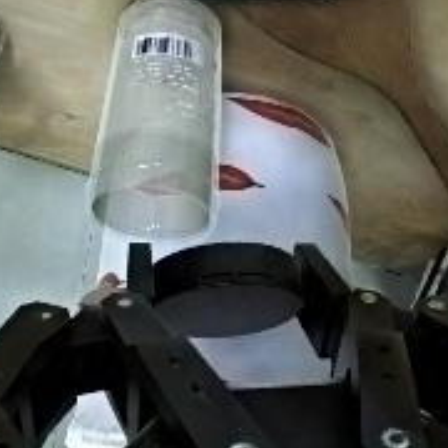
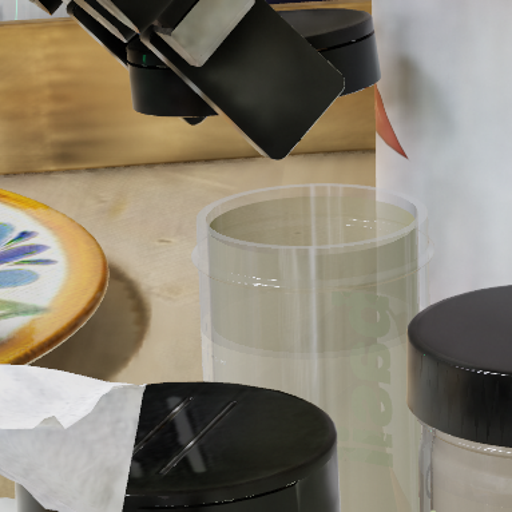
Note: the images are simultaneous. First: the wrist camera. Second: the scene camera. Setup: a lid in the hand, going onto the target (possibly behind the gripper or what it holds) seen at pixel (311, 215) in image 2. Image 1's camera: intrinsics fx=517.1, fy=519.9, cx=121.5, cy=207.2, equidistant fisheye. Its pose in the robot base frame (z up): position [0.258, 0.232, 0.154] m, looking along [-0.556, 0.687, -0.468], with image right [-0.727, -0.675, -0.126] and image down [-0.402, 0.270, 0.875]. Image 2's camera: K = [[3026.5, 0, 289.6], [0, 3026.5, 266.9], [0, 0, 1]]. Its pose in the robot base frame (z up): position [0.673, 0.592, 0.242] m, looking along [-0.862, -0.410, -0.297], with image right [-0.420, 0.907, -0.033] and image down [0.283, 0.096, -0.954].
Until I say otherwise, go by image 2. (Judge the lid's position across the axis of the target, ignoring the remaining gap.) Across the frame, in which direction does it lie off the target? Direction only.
left

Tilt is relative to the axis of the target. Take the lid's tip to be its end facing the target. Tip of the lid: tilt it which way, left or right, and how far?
5° to the left

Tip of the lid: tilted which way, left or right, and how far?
5° to the right

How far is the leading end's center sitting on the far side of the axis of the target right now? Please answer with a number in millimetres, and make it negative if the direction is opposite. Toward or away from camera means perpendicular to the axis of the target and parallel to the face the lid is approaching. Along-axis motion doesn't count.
23.6

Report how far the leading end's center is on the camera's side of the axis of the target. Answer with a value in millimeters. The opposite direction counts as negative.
-23.6

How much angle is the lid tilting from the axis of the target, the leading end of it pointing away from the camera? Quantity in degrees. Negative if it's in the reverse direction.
-5

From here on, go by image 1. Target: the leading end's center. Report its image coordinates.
[222, 277]

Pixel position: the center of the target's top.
[150, 219]

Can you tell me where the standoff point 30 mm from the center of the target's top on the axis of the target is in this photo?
[140, 302]

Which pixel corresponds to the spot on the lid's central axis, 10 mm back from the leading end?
[224, 306]

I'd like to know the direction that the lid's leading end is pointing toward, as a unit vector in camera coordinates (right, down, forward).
[0.01, -0.85, 0.52]

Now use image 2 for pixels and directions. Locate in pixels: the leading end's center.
[257, 92]

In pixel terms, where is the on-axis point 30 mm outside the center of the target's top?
[307, 67]

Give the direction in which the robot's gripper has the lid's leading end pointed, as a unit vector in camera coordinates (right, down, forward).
[0.12, 0.97, 0.21]

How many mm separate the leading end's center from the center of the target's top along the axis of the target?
19.6 mm

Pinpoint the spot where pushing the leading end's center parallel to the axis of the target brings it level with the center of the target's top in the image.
[260, 184]

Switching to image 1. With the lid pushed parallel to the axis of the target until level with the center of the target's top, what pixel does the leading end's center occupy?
[224, 224]
